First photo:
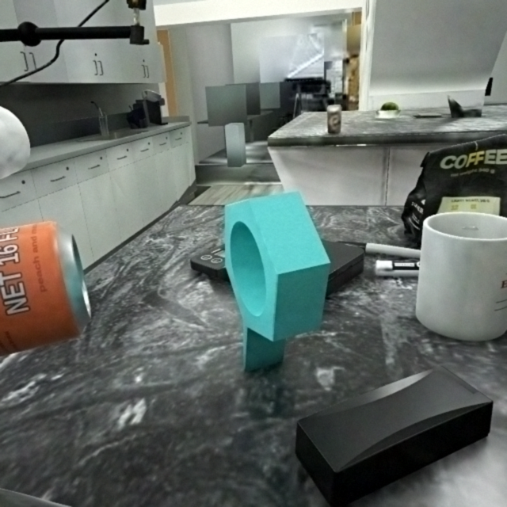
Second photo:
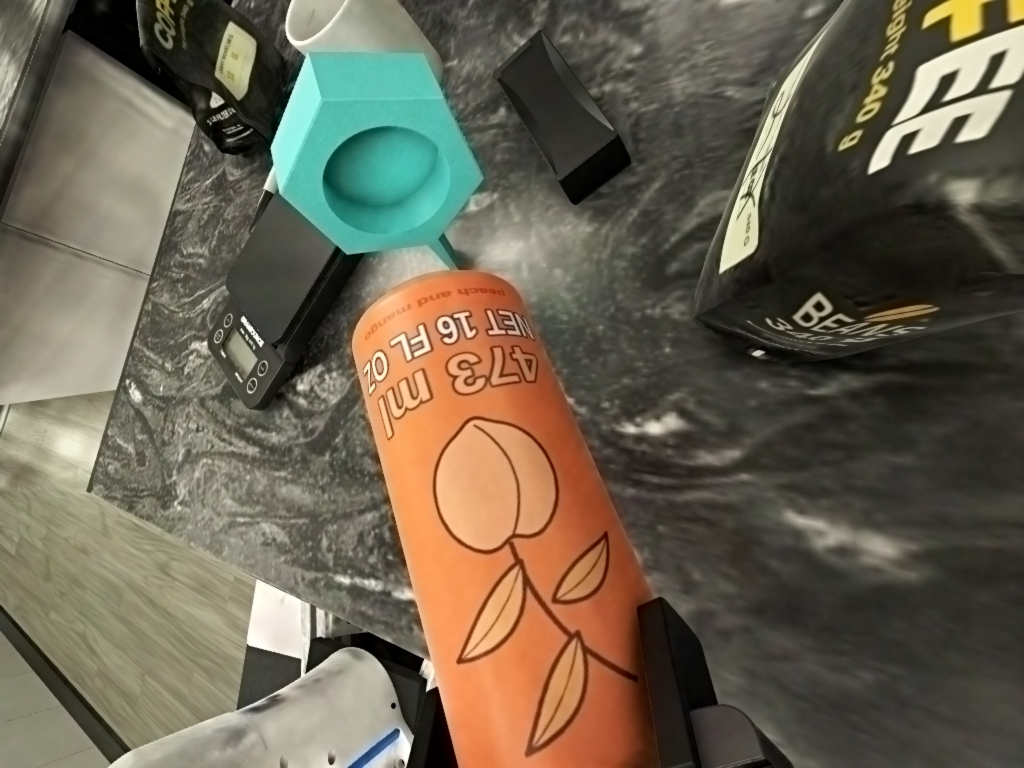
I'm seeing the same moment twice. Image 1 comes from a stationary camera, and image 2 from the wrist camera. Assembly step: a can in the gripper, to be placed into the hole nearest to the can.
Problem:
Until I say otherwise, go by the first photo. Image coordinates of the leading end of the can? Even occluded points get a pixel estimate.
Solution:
(81, 275)

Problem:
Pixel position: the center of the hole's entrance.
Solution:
(246, 268)

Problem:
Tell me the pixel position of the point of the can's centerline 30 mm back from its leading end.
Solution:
(23, 287)

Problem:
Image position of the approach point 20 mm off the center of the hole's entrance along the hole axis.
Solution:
(219, 274)

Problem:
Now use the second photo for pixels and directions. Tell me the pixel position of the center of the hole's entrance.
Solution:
(389, 186)

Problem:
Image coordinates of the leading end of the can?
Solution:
(434, 312)

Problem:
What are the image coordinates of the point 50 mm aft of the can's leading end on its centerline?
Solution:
(475, 428)

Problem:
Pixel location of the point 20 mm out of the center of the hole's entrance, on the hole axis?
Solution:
(398, 212)

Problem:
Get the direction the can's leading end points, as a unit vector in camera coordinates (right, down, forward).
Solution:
[-0.34, -0.86, 0.37]

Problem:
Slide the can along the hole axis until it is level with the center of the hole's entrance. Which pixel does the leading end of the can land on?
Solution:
(375, 140)

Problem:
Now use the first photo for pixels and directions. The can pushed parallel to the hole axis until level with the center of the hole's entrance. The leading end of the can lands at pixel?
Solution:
(252, 243)

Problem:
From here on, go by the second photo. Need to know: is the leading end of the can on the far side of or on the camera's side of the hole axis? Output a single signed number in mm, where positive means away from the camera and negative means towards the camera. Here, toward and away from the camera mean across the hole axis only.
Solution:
-27

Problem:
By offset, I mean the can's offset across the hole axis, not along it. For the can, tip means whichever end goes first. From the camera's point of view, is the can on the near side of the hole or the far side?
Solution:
The near side.

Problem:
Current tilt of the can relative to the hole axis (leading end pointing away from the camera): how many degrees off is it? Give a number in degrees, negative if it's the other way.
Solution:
-2

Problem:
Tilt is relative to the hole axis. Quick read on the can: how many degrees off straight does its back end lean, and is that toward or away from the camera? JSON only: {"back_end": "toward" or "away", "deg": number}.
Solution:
{"back_end": "away", "deg": 2}

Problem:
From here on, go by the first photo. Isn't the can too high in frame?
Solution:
Yes

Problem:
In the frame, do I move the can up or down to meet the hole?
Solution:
down
